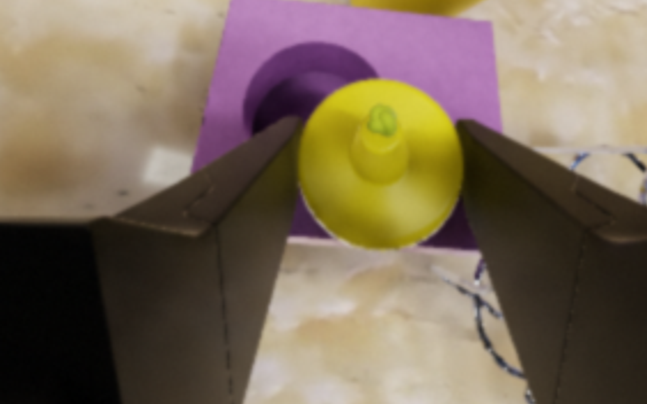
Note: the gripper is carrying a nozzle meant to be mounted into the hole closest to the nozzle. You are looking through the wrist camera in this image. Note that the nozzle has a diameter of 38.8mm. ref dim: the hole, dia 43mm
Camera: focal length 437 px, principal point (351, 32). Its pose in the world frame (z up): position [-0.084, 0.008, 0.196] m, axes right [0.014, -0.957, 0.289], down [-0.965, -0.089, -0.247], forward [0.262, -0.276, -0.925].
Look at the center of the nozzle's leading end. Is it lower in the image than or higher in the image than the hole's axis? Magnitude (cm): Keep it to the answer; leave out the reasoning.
lower, 1.91 cm
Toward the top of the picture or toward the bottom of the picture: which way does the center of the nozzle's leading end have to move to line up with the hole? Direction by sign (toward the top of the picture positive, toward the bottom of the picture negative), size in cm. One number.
1.91
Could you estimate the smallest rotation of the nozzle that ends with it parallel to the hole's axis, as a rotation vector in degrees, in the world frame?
[8, 0, -2]
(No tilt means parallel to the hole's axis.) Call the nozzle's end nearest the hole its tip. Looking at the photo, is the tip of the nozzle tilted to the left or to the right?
To the right.
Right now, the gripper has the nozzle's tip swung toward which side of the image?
Right
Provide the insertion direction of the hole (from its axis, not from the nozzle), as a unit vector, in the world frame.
[-0.22, -0.19, -0.96]
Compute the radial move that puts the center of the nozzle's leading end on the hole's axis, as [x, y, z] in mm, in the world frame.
[18.7, 15.0, -7.2]
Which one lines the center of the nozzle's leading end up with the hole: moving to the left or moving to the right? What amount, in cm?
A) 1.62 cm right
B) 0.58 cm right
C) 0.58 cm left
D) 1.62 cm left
D
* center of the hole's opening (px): (317, 107)
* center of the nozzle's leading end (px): (379, 167)
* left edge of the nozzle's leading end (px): (303, 168)
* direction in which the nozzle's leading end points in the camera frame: [0.05, 0.45, 0.89]
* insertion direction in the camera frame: [-0.10, 0.46, 0.88]
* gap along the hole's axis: 1.10 cm
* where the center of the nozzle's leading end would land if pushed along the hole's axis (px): (373, 175)
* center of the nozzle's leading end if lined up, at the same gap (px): (318, 94)
